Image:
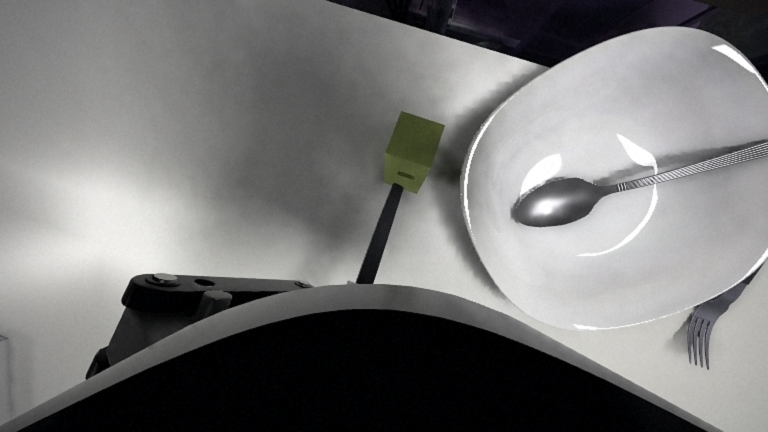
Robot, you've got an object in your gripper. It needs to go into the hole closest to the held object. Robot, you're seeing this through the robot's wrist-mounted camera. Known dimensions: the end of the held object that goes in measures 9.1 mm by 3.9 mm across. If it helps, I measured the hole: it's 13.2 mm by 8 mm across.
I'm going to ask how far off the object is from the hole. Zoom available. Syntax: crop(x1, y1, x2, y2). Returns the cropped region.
crop(340, 130, 440, 230)
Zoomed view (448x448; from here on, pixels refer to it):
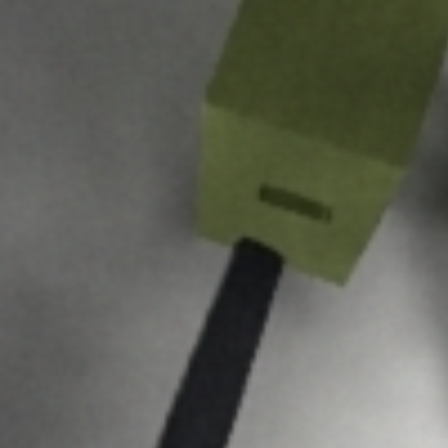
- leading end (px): [262, 245]
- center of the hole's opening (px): [295, 203]
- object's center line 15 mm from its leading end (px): [234, 326]
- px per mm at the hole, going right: 5.9
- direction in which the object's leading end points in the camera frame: [0.32, -0.90, 0.30]
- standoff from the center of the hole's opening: 11.0 mm
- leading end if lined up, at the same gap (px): [275, 261]
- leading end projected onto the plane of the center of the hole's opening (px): [284, 185]
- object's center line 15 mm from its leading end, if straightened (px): [232, 329]
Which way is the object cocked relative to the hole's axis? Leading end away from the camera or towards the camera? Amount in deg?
5° away
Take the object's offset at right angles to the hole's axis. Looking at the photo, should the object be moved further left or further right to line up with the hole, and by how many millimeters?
Further right, 2.8 mm
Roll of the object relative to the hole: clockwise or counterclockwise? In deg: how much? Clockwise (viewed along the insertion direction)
Unclear from this view: probably between 25° clockwise and 13° counterclockwise. I'd look again from closer, or from another side.
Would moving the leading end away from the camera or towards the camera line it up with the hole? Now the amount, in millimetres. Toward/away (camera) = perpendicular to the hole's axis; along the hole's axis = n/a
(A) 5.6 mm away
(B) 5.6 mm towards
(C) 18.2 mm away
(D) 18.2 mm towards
A
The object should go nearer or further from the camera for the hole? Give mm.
Further, 5.6 mm.
